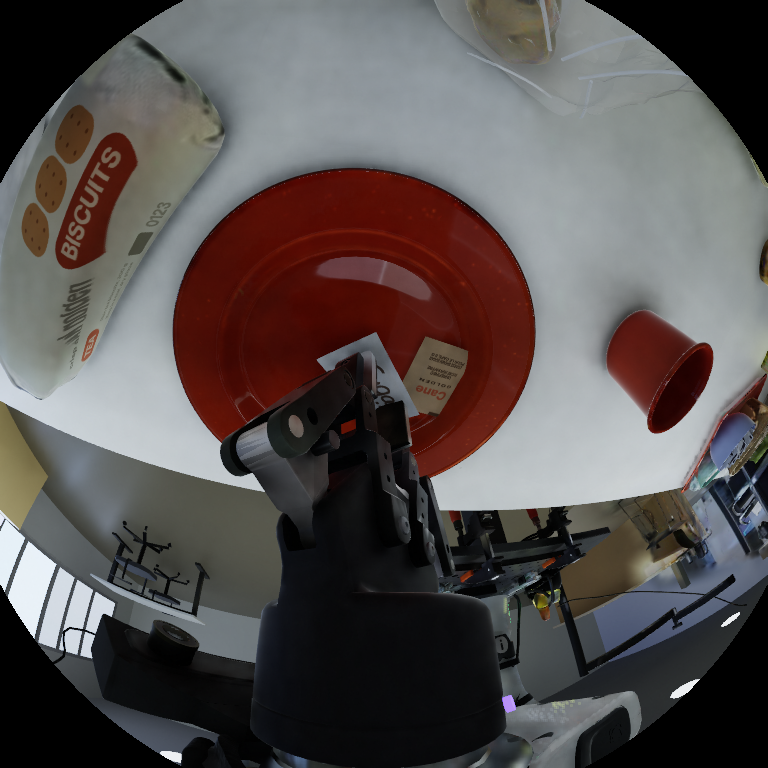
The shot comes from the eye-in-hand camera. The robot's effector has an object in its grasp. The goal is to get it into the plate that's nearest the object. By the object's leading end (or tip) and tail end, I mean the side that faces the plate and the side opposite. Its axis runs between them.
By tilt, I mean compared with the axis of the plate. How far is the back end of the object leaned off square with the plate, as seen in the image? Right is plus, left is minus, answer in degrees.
-13.3°

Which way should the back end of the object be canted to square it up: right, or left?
It should be canted right.

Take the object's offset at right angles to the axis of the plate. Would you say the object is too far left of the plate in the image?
No

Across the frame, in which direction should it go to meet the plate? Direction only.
left

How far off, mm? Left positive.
-12.3 mm

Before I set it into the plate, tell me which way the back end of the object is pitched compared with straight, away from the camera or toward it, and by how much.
Away from the camera by 5.0°
